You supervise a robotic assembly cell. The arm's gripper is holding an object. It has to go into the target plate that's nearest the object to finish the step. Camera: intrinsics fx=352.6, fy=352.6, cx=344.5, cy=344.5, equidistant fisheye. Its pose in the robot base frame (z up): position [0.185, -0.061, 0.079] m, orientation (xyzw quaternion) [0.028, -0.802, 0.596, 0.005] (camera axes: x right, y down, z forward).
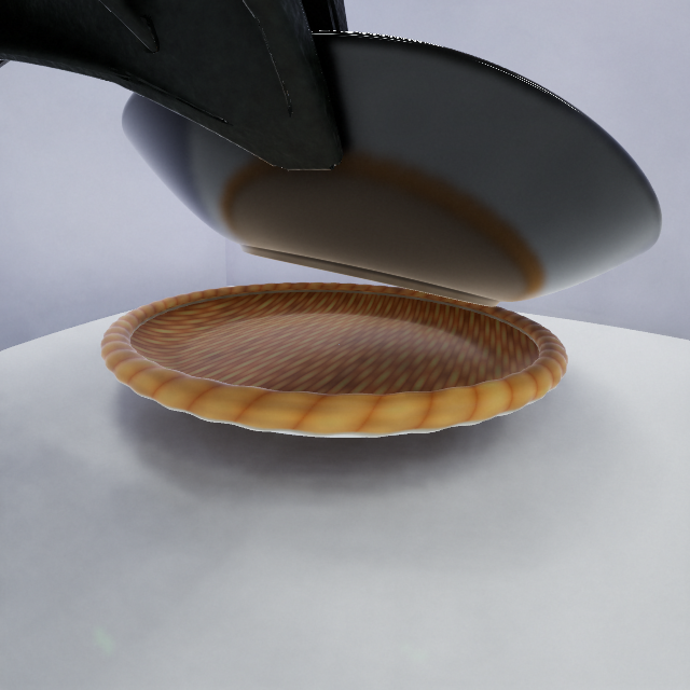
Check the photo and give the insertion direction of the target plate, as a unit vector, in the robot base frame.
[0.00, 0.00, -1.00]
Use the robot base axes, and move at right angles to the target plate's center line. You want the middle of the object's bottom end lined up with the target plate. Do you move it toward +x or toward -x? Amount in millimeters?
12 mm +x
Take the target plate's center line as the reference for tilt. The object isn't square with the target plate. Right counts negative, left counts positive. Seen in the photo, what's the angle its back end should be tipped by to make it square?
9°
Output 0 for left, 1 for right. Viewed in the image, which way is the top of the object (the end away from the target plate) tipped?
1
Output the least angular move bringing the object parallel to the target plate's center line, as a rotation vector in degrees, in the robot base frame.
[-3, 9, 0]
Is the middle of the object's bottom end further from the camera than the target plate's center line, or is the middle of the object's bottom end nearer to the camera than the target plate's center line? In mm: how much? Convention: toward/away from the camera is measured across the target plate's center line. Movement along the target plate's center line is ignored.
Unclear from this view: somewhere between 1 mm nearer and 10 mm further. A closer look or another angle would help.
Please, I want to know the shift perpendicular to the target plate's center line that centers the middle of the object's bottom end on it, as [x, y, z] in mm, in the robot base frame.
[12.5, 1.6, 0.0]
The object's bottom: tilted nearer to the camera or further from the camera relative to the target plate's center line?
Nearer
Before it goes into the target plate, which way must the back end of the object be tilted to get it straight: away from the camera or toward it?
The back end must be tilted 3° toward the camera.
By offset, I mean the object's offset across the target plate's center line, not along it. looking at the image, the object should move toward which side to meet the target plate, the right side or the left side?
the left side
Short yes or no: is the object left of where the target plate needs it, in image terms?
No
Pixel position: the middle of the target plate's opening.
(337, 307)
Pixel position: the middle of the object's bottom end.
(369, 275)
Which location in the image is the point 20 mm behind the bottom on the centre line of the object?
(379, 227)
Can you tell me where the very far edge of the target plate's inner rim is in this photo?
(344, 283)
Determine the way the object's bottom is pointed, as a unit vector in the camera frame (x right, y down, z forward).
[-0.20, 0.95, 0.23]
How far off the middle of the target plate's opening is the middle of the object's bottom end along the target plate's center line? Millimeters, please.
14 mm
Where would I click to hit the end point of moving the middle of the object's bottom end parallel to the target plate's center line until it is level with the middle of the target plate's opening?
(367, 308)
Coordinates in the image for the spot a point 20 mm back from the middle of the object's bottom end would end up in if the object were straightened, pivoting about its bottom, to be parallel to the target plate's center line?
(372, 226)
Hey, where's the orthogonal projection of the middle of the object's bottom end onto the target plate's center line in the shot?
(338, 274)
